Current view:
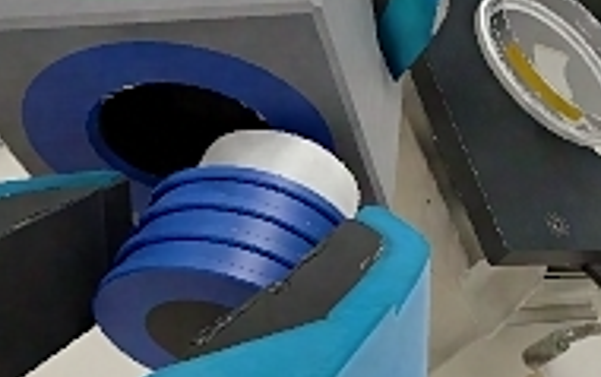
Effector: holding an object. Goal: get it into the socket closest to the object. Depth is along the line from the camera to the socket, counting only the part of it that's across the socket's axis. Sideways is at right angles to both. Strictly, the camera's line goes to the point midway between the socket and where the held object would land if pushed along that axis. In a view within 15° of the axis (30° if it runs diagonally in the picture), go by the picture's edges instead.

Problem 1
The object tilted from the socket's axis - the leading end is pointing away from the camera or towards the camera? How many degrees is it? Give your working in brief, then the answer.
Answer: If it were straight, the object would be seen about 53° from end-on
It's seen about 53° from end-on
Its rear end leans 53 - 53 = 0°
Answer: 0 degrees
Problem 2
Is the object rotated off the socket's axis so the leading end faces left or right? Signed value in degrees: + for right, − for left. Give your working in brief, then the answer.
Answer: Leading end at [283, 180]
30 mm back along its center line: [231, 297]
If it were straight, that would be at [261, 304]
The difference has a component of 31.2 px left
At about 5.66 px/mm, that's 31.2 / 5.66 = 5.5 mm
Its rear end leans asin(5.5 / 30) = 11° that way, so its leading end points right
Answer: +11
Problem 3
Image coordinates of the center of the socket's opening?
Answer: [185, 142]
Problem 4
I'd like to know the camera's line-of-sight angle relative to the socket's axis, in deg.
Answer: 52 degrees
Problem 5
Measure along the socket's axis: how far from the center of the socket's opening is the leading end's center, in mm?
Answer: 4.1 mm
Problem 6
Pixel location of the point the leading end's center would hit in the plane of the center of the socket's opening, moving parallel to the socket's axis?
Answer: [286, 164]
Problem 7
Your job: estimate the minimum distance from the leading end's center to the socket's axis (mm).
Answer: 19.9 mm
